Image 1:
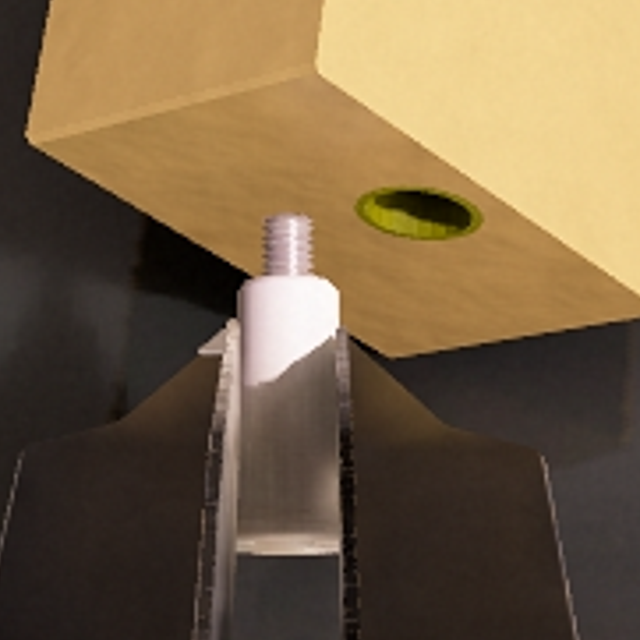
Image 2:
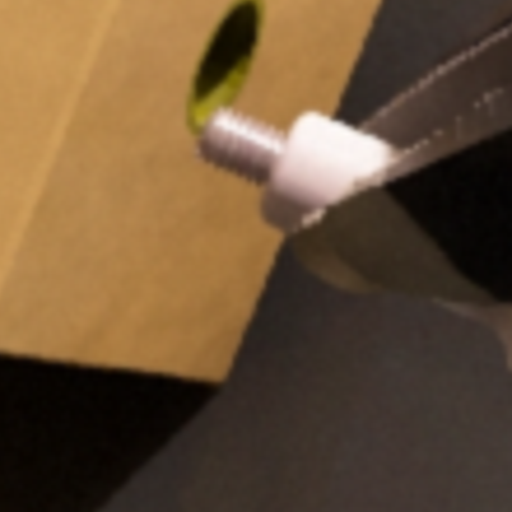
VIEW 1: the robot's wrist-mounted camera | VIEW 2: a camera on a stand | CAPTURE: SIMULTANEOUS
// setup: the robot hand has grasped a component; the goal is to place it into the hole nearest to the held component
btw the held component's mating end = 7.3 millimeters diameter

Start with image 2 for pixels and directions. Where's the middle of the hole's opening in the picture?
[225, 61]

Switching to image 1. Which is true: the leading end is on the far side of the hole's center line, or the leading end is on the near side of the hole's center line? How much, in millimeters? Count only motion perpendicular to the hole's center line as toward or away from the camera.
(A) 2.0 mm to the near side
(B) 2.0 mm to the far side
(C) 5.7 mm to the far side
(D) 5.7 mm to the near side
D

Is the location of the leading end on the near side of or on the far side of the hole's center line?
Near side

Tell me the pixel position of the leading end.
[287, 215]

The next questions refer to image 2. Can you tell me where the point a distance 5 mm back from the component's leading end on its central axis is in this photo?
[280, 164]

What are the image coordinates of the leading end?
[203, 129]

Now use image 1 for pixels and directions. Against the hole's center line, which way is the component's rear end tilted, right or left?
Right

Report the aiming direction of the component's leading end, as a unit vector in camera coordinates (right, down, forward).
[0.01, -0.95, 0.32]

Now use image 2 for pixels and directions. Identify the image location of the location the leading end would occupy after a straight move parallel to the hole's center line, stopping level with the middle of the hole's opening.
[145, 104]

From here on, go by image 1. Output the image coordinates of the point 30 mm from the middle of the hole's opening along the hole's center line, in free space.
[377, 609]

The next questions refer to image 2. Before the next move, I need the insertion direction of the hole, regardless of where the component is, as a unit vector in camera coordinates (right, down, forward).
[-0.86, -0.36, 0.35]

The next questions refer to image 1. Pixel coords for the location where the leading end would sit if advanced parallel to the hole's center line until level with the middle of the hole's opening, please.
[294, 166]

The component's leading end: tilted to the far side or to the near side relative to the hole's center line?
Near side

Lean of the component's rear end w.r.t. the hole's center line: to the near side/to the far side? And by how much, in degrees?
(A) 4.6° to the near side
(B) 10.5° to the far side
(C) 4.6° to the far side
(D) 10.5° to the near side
B

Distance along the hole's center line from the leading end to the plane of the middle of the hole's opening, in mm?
4.0 mm

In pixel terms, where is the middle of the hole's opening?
[418, 213]
